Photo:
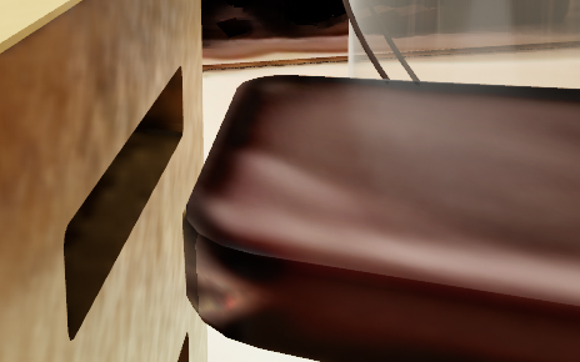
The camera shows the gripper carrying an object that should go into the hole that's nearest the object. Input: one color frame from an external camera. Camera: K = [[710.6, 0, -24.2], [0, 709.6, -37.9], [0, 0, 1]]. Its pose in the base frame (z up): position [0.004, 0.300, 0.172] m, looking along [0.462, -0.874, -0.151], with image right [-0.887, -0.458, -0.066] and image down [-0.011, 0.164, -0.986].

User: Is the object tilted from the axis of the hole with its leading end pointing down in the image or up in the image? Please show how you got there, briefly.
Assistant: Leading end at [214, 169]
30 mm back along its center line: [407, 190]
If it were straight, that would be at [407, 196]
The difference has a component of 5.7 px up in the image
At about 6.42 px/mm, that's 5.7 / 6.42 = 0.9 mm
Its tail end leans asin(0.9 / 30) = 2° that way, so its leading end points down in the image
Final answer: Down
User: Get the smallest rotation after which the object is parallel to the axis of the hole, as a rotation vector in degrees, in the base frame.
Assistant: [0, -2, 0]
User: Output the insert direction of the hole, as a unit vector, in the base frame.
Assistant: [1.00, 0.00, 0.00]
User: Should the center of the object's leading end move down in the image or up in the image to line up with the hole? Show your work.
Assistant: Leading end at [214, 169], hole at [139, 169]
Gap along the axis ≈ 13.6 mm
Pushed straight in, it lands at [140, 158]
Its miss has a component of 11.1 px up in the image
Scale that way ≈ 5.43 px/mm
Offset = 11.1 / 5.43 = 2.0 mm
Final answer: Down
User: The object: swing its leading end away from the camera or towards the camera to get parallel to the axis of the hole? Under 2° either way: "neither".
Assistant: neither
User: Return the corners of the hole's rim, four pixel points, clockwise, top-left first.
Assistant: [182, 62], [183, 134], [68, 348], [62, 231]
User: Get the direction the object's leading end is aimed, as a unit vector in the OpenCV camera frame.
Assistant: [-0.89, 0.02, 0.46]
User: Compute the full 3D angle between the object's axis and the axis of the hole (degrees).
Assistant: 2°
